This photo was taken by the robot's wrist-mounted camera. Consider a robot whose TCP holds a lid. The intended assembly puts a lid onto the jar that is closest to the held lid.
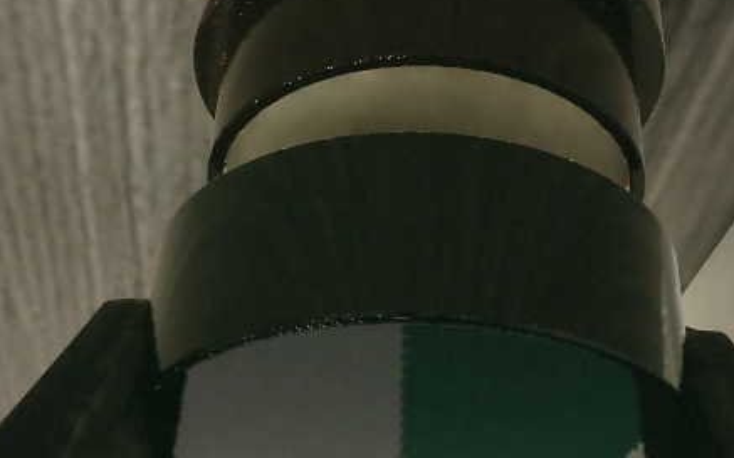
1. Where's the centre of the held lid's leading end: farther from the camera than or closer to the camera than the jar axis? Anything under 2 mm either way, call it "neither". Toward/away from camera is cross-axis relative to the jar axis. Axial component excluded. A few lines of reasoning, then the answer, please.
Leading end at (418, 285), jar at (427, 197)
Gap along the axis ≈ 9.0 mm
Pushed straight on, it lands at (420, 200)
Its miss has a component of 2.6 px farther from the camera
Scale that way ≈ 6.16 px/mm
Offset = 2.6 / 6.16 = 0.4 mm
So: neither
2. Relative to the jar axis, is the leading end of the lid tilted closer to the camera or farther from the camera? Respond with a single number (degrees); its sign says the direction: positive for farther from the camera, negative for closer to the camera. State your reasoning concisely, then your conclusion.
Leading end at (418, 285)
10 mm back along its center line: (415, 390)
If it were straight, that would be at (415, 390)
The difference has a component of 0.1 px farther from the camera
At about 5.41 px/mm, that's 0.1 / 5.41 = 0.0 mm
Its back end leans asin(0.0 / 10) = 0° that way
So: 0
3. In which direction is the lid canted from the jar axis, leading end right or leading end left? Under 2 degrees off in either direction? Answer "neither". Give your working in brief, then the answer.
Leading end at (418, 285)
10 mm back along its center line: (415, 390)
If it were straight, that would be at (415, 390)
The difference has a component of 0.6 px right
At about 12.1 px/mm, that's 0.6 / 12.1 = 0.0 mm
Its back end leans asin(0.0 / 10) = 0° that way
So: neither
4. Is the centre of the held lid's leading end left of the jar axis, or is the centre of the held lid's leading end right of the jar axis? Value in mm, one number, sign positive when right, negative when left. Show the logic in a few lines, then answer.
Leading end at (418, 285), jar at (427, 197)
Gap along the axis ≈ 9.0 mm
Pushed straight on, it lands at (420, 200)
Its miss has a component of 6.4 px left
Scale that way ≈ 10.92 px/mm
Offset = 6.4 / 10.92 = 0.6 mm
So: -0.6
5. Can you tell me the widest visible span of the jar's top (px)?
442 px
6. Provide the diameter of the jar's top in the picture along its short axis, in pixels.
250 px
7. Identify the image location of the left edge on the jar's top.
(205, 191)
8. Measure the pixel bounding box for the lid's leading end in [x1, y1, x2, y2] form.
[157, 129, 675, 398]
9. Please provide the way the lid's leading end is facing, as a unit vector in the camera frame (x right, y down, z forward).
[0.00, -0.79, 0.61]
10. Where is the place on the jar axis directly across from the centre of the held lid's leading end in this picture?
(425, 283)
